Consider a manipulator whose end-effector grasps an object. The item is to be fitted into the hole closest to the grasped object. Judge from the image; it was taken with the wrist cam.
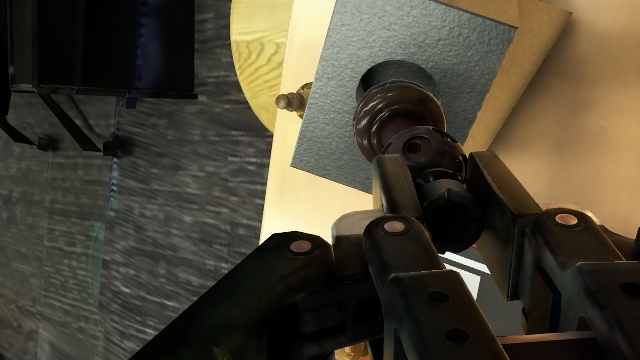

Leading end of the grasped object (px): (395, 120)
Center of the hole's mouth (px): (397, 99)
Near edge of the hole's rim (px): (408, 60)
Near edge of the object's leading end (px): (404, 77)
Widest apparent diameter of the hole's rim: 85 px
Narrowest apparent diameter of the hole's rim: 76 px
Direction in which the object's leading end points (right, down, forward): [-0.06, -0.40, 0.92]
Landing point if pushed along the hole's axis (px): (402, 96)
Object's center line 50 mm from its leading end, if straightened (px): (372, 205)
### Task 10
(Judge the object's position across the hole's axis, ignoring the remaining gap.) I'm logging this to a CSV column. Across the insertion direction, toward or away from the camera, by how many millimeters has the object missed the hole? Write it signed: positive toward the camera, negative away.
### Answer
1.5
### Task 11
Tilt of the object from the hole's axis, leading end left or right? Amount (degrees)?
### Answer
Left, 13.6°
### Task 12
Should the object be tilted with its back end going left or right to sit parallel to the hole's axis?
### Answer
Left
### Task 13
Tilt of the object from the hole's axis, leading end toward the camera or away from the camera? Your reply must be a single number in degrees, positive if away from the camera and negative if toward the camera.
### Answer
13.8
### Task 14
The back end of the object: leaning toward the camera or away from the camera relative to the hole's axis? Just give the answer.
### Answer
Toward
